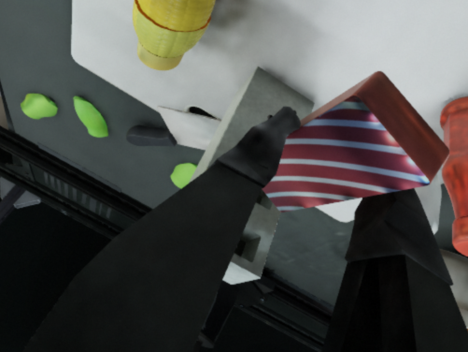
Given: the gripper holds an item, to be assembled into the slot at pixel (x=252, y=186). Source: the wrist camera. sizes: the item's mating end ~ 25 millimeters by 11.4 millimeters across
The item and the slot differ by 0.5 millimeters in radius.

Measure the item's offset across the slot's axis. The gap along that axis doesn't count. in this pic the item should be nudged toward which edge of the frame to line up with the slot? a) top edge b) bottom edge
a

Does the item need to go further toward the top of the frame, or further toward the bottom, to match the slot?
Further toward the top

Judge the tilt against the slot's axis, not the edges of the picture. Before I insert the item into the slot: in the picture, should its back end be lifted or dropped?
Lifted

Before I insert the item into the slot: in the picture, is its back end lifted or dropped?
Dropped

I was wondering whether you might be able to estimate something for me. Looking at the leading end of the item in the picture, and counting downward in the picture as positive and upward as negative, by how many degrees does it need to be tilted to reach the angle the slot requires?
+9.1°

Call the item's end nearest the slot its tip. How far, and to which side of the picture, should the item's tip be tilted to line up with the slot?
4.5° to the left

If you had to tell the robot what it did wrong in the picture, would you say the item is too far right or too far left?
I'd say it's too far left.

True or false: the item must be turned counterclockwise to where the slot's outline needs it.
True

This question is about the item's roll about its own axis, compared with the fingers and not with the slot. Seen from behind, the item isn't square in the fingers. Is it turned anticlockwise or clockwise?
clockwise
